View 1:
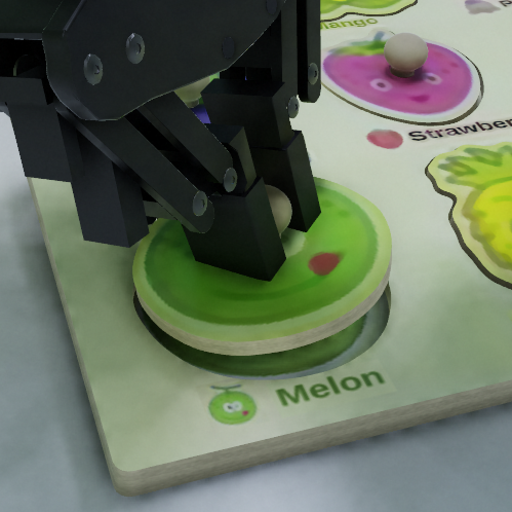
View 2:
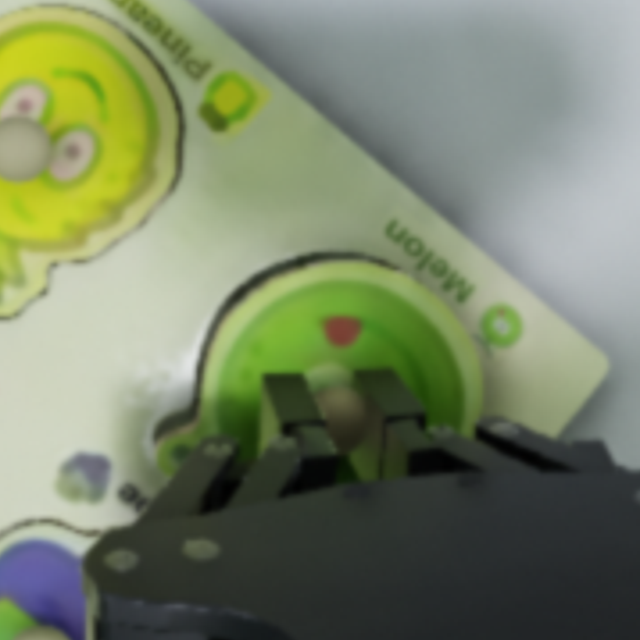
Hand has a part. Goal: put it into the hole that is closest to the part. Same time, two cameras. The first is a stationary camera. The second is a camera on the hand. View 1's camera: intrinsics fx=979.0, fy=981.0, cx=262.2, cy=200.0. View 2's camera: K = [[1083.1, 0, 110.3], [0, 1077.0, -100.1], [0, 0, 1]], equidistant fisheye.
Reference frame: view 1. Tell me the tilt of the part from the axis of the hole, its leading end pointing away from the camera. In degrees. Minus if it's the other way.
2

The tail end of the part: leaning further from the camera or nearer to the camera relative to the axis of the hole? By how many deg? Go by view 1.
nearer, 2 degrees

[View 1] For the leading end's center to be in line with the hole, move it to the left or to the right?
right

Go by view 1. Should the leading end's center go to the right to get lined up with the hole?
yes

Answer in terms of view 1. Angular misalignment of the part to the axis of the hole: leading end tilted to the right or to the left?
right

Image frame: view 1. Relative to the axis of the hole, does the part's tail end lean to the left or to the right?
left
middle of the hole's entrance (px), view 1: [252, 269]
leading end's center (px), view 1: [251, 245]
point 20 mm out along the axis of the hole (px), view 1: [258, 197]
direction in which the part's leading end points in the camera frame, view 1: [0.10, 0.77, 0.63]
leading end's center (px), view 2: [319, 424]
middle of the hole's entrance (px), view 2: [316, 415]
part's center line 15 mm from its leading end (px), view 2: [337, 448]
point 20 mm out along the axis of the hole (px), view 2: [327, 432]
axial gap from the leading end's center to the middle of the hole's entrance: 6.6 mm
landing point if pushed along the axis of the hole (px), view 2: [315, 418]
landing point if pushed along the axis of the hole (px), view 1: [249, 268]
